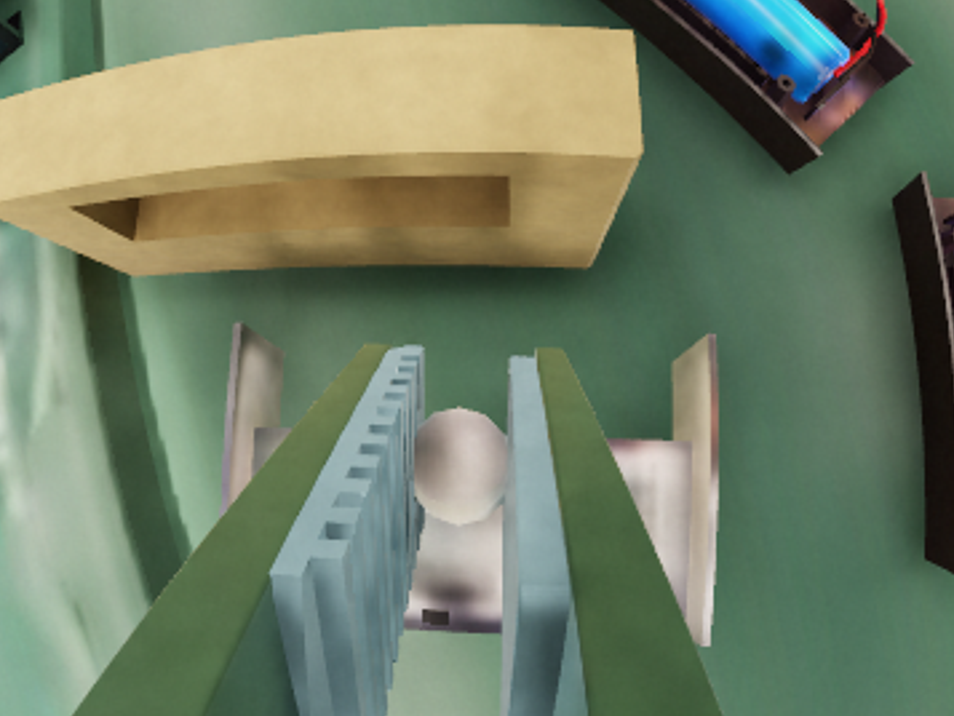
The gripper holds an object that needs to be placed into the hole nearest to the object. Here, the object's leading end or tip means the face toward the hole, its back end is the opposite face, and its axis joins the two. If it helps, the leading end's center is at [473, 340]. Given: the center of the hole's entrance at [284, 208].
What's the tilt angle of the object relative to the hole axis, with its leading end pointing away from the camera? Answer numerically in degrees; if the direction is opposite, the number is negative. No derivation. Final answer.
+5
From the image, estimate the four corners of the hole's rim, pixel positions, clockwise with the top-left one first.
[67, 207], [509, 175], [509, 226], [134, 242]
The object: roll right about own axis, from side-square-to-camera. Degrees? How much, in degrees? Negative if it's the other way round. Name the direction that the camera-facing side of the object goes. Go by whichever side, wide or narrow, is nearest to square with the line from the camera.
-3
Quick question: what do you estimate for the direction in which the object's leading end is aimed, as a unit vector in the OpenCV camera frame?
[0.04, -0.99, 0.09]
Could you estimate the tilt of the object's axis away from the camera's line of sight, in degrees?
76 degrees
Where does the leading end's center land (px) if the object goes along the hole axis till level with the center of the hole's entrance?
[477, 211]
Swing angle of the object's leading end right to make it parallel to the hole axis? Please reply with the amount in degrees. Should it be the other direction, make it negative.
-1
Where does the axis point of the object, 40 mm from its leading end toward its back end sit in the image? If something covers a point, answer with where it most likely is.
[463, 605]
